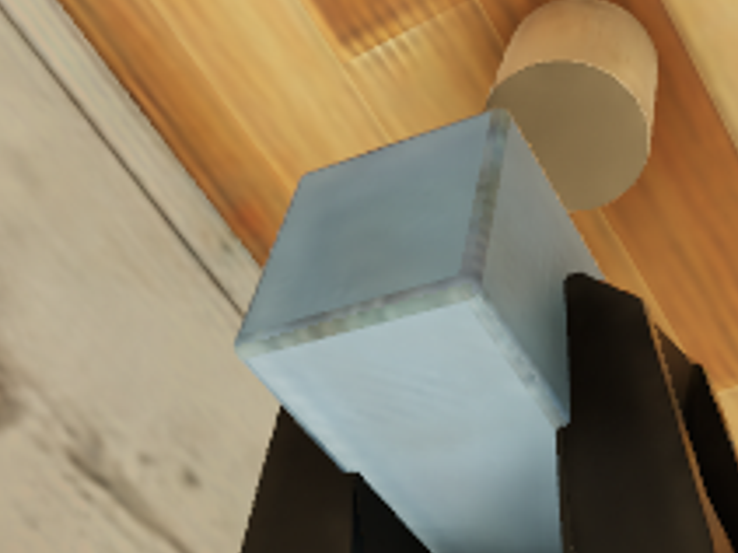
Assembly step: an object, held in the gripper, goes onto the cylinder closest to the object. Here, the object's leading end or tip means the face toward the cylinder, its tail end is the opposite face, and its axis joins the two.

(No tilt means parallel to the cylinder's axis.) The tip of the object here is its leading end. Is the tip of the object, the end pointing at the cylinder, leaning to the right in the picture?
No
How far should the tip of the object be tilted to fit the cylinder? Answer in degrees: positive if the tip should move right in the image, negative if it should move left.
+4.4°
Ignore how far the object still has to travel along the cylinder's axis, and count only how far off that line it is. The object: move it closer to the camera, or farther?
Closer
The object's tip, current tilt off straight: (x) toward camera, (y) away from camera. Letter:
x
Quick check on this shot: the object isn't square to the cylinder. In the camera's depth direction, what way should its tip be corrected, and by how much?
Away from the camera, 8.4°
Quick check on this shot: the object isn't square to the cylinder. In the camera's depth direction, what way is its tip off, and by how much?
Toward the camera, 8.4°
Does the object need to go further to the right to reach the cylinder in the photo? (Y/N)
Y
